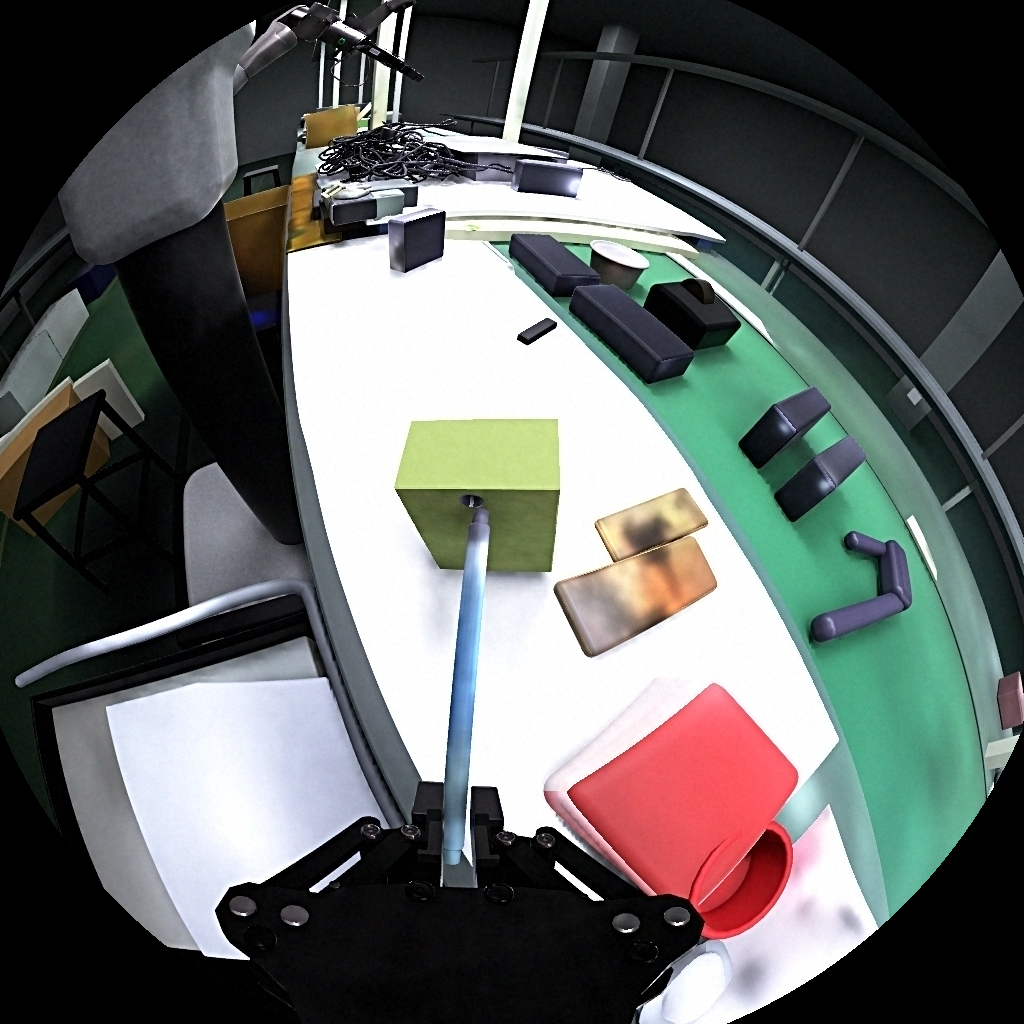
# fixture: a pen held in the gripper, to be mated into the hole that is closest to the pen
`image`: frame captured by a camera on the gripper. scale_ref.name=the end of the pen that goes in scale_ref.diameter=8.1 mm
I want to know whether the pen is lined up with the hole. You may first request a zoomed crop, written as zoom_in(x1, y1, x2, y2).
zoom_in(430, 470, 550, 590)
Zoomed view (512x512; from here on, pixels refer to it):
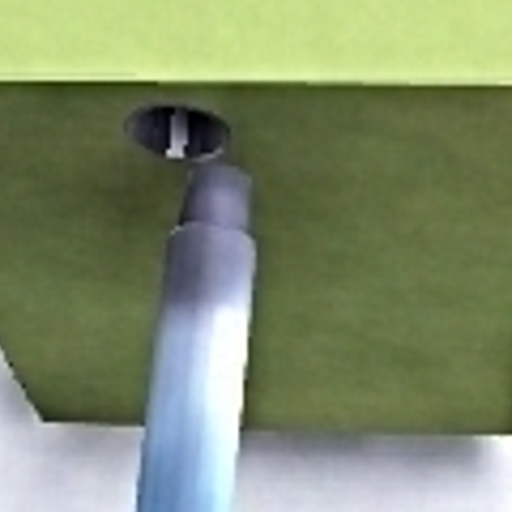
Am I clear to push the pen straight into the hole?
No. Swing the pen's back end 4° to the near side, pivoting on its leading end. Move the pen 4.2 mm left and 1.7 mm to the near side. Then slide it straight in.
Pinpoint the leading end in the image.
(218, 177)
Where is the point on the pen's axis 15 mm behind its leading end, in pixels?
(202, 330)
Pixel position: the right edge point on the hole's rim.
(225, 138)
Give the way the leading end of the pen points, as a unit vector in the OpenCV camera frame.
[0.07, -0.89, 0.45]
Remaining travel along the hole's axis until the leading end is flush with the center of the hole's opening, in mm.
3.2 mm
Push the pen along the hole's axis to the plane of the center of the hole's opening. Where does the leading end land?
(222, 147)
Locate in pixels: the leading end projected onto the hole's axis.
(173, 163)
